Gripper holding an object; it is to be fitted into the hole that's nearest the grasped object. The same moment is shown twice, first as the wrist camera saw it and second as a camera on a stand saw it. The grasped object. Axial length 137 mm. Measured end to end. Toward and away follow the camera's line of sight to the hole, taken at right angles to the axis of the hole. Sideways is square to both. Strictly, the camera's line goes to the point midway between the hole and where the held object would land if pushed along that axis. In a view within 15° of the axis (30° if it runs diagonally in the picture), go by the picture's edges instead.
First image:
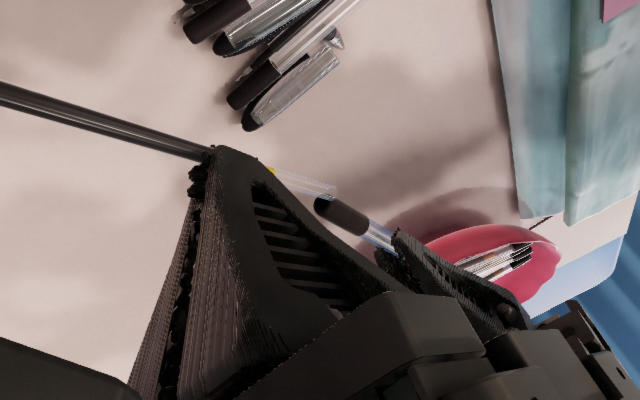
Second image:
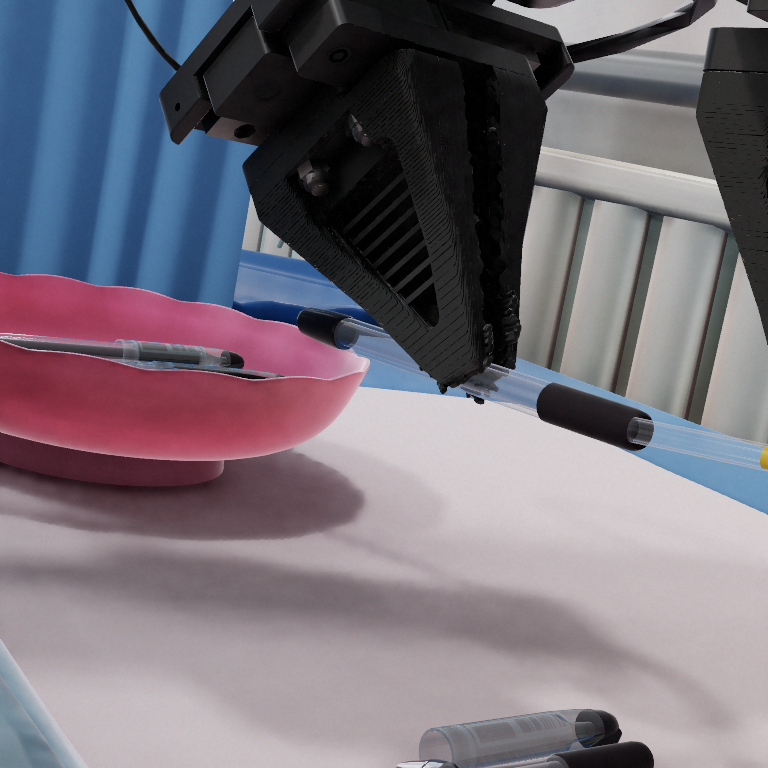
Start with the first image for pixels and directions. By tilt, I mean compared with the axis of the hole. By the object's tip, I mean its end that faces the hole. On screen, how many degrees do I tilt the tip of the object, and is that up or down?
10.3°, down
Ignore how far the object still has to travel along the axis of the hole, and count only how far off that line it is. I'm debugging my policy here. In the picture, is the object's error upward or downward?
Upward
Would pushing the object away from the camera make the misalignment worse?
No
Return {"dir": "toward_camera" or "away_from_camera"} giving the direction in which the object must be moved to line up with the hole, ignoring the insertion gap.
{"dir": "away_from_camera"}
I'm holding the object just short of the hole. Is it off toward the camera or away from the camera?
It's off toward the camera.
